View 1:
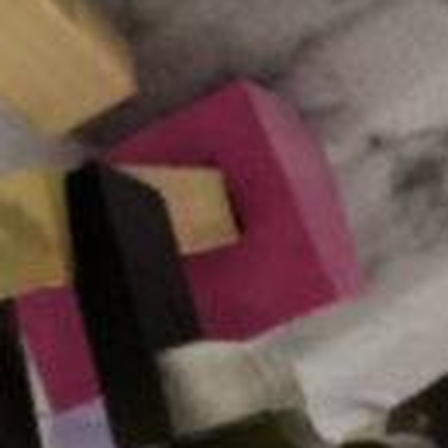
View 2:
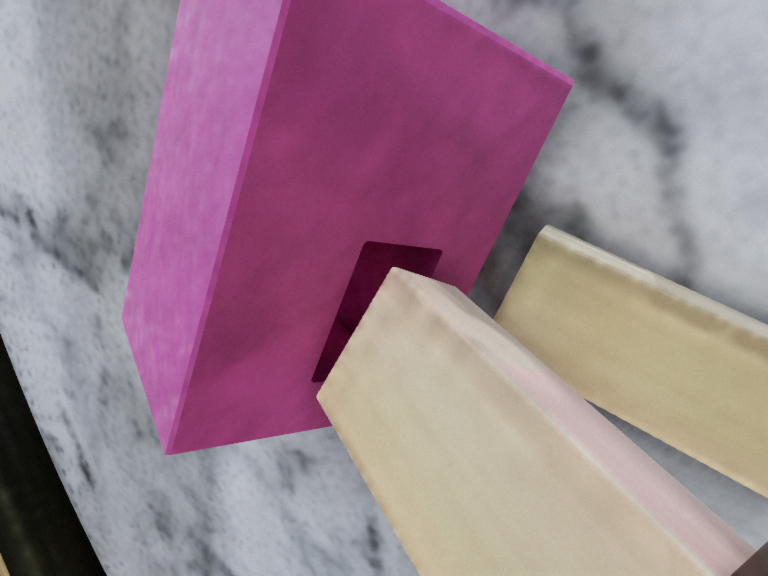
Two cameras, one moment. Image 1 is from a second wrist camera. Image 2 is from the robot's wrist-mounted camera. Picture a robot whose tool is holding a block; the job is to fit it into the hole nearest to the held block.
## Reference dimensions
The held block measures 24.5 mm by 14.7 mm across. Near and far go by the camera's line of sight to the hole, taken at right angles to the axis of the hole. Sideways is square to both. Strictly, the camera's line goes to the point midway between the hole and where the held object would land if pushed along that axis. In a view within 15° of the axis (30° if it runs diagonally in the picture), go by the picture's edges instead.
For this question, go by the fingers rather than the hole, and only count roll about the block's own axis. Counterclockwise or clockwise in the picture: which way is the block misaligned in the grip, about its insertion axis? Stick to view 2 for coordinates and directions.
clockwise

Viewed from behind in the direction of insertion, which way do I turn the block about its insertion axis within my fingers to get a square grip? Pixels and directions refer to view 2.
Anticlockwise

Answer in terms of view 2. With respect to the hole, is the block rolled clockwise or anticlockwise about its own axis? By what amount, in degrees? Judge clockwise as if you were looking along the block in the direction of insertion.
clockwise, 10°

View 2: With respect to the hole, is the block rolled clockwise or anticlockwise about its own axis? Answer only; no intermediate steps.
clockwise

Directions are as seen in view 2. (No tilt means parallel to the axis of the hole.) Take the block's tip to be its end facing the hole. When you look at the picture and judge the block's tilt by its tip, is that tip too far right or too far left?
The tip is too far right.

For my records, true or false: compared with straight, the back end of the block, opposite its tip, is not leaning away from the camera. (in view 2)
True

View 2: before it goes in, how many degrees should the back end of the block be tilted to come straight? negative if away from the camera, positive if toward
-3°

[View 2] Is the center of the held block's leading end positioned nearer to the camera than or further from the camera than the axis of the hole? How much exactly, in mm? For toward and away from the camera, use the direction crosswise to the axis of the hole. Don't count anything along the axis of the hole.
further, 0.2 mm
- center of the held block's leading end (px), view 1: (173, 219)
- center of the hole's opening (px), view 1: (174, 219)
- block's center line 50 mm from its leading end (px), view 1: (58, 234)
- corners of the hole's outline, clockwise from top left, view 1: (107, 208), (214, 155), (246, 230), (136, 280)
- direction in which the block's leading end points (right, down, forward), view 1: [0.38, -0.03, 0.92]
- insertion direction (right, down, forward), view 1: [0.40, 0.02, 0.91]
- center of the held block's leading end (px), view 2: (386, 340)
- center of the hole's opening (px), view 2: (377, 316)
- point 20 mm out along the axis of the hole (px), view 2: (453, 398)
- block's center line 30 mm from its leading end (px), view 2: (514, 494)
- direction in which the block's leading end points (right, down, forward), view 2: [-0.49, -0.52, 0.70]
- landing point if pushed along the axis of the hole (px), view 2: (370, 323)
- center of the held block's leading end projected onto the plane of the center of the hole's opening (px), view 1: (181, 219)
